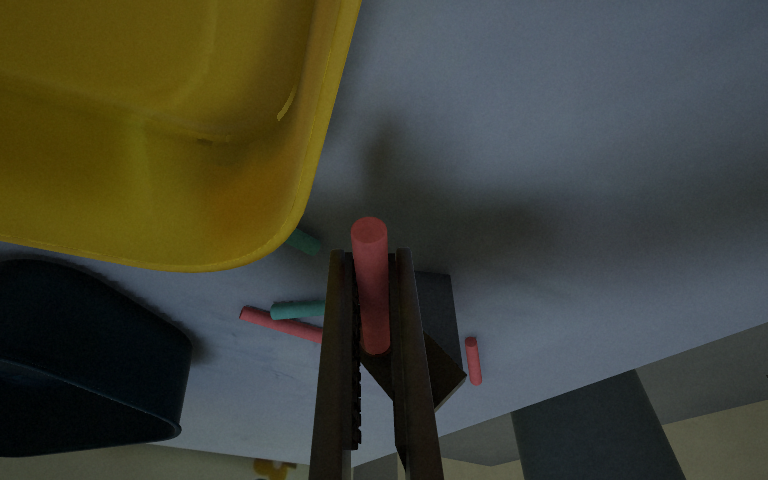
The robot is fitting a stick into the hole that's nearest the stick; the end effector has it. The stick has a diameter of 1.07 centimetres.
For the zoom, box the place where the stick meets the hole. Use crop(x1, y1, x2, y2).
crop(320, 300, 430, 410)
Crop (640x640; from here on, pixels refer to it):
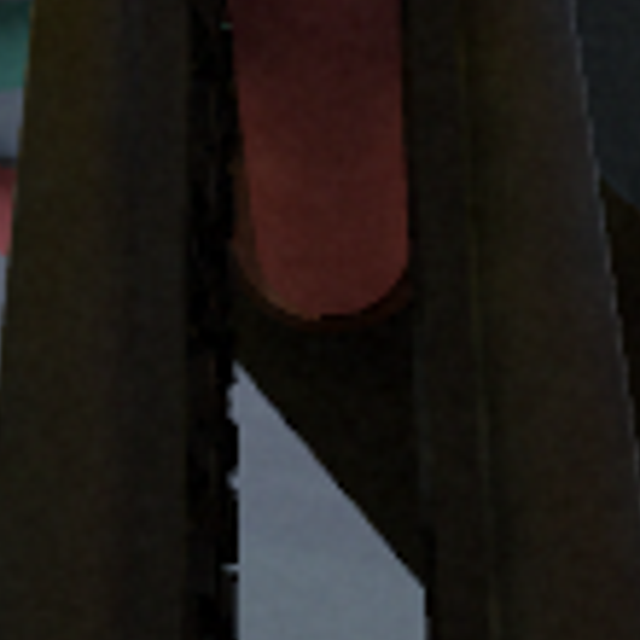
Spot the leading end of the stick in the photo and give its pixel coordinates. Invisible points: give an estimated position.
(333,241)
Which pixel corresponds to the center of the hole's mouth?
(332,210)
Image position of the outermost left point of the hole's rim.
(229,213)
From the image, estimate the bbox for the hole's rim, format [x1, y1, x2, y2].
[229, 104, 437, 320]
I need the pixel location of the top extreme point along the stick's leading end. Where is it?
(334,168)
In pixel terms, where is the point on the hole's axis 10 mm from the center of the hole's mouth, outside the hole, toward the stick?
(304,184)
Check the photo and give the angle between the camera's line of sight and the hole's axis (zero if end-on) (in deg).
15°
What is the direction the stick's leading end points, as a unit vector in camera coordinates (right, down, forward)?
[0.01, 0.60, 0.80]
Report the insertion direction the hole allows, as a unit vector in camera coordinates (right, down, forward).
[0.18, 0.41, 0.90]
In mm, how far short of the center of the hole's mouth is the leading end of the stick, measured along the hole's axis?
Unclear when looking along the axis: about 0 to 7 mm. A look from the side would settle it.
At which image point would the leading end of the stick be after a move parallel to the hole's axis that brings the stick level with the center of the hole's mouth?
(341,247)
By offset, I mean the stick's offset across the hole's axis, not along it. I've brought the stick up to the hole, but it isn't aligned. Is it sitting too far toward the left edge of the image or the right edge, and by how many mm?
The right edge, 0.7 mm
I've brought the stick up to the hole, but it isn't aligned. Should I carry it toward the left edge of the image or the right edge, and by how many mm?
The left edge, 0.7 mm
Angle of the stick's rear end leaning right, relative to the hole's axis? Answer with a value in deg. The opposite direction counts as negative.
9
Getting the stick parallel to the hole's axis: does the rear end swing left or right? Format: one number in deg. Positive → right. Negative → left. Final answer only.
-9
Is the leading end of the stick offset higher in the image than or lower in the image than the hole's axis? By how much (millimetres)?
Lower, 2.6 mm
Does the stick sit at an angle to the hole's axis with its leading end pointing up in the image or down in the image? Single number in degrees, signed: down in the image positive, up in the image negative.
13
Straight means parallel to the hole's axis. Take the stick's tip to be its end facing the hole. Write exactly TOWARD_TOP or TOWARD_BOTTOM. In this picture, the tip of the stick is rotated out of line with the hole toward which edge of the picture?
TOWARD_BOTTOM
